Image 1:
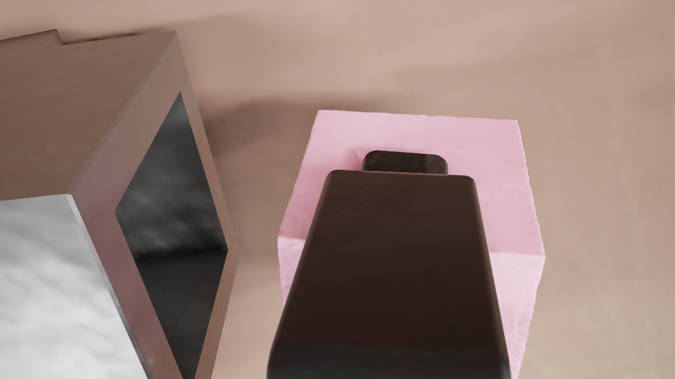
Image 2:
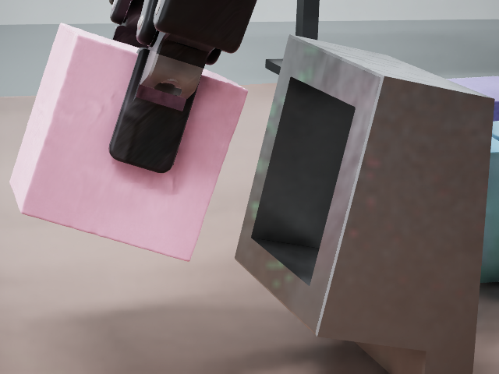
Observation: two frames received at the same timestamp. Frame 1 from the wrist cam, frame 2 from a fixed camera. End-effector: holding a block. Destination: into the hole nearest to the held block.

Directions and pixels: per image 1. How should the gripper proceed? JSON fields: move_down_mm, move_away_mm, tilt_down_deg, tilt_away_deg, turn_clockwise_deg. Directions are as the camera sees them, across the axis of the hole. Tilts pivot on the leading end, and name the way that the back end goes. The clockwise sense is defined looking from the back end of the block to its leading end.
{"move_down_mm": -7.2, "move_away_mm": -9.4, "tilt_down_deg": -9, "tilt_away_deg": 0, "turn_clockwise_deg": 2}
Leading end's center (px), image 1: (303, 248)
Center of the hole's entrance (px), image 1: (184, 235)
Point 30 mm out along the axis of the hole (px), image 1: (288, 224)
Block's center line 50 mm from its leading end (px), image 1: (476, 259)
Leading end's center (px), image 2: (204, 163)
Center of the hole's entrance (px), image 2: (299, 176)
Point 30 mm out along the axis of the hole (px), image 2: (222, 163)
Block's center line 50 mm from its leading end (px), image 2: (70, 122)
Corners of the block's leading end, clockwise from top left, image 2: (215, 70), (251, 91), (192, 265), (163, 227)
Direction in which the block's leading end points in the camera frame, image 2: [0.92, 0.28, 0.27]
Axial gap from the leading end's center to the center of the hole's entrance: 32 mm
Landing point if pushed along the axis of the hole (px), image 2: (286, 177)
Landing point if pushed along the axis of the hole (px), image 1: (197, 258)
